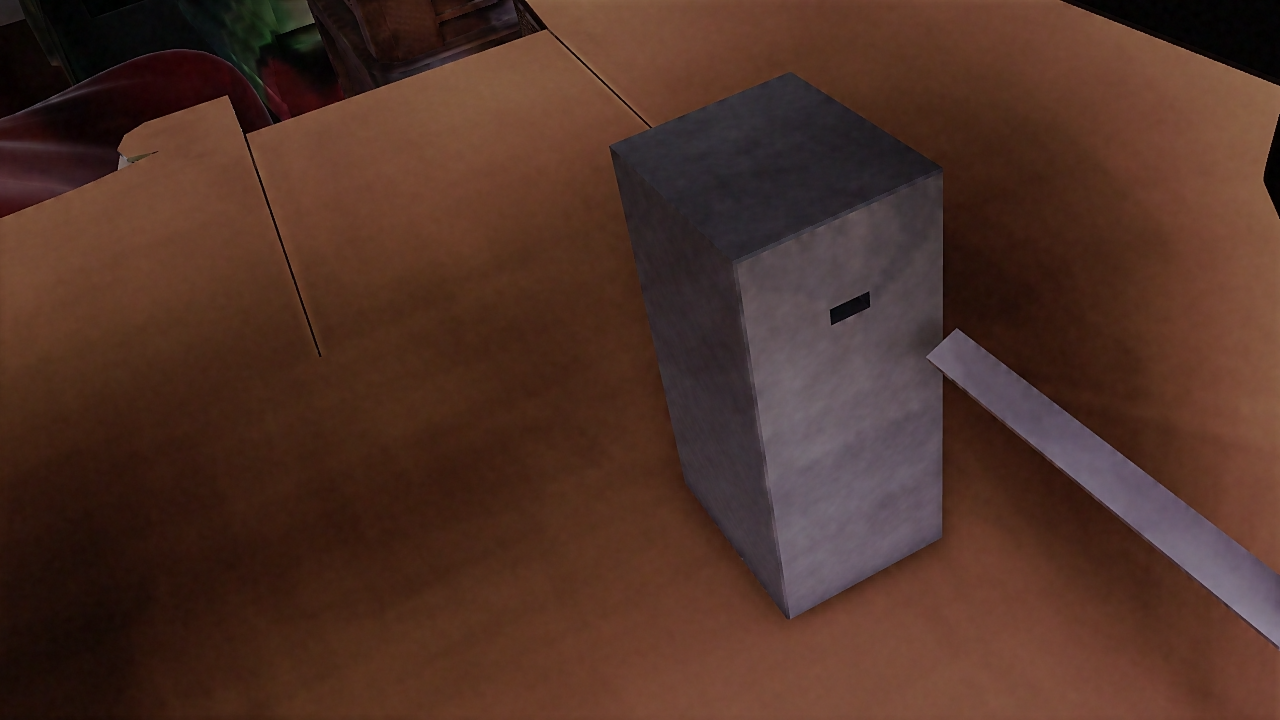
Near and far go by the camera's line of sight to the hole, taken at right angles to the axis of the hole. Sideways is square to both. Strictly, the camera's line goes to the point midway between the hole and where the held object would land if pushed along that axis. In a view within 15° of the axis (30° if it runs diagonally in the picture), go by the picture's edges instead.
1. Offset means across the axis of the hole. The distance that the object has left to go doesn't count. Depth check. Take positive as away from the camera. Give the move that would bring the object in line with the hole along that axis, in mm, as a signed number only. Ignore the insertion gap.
-2.8
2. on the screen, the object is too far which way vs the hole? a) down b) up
b
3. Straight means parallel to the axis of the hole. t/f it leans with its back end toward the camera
false
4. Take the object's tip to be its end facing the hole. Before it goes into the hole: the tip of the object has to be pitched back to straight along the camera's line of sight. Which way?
Away from the lens
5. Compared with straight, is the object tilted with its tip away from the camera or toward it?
It's tilted with its tip toward the camera.
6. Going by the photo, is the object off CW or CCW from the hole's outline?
It's off 25° CCW.
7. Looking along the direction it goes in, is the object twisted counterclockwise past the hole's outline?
Yes.
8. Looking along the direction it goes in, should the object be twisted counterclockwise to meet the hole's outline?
No.
